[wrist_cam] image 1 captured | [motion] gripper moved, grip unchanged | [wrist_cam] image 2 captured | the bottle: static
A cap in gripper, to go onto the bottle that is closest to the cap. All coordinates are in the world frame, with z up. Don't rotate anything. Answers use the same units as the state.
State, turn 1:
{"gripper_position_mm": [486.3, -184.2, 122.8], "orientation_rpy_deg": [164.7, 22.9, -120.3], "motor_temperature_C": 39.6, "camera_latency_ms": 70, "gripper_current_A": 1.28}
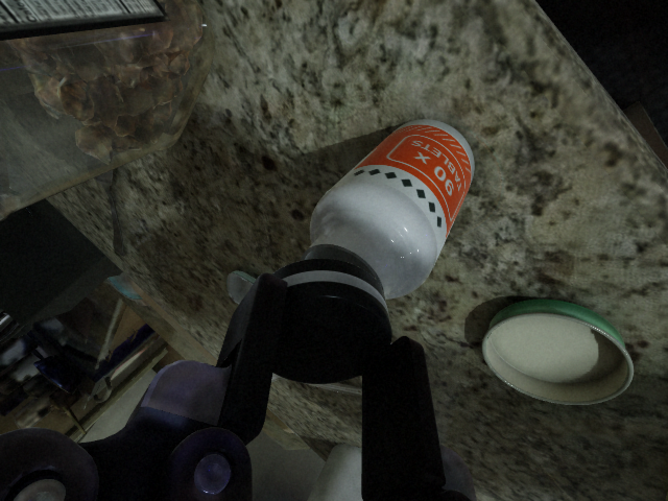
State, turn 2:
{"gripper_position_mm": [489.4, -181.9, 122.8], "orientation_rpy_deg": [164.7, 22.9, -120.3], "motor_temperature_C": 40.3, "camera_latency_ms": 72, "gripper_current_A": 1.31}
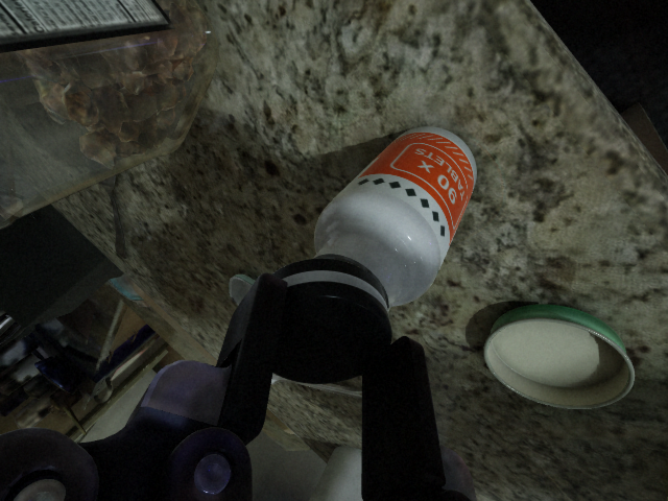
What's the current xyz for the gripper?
[489.4, -181.9, 122.8]

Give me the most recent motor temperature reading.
40.3 C

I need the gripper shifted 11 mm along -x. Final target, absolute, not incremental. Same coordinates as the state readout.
[478.4, -181.9, 122.8]

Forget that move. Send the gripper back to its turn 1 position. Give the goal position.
[486.3, -184.2, 122.8]
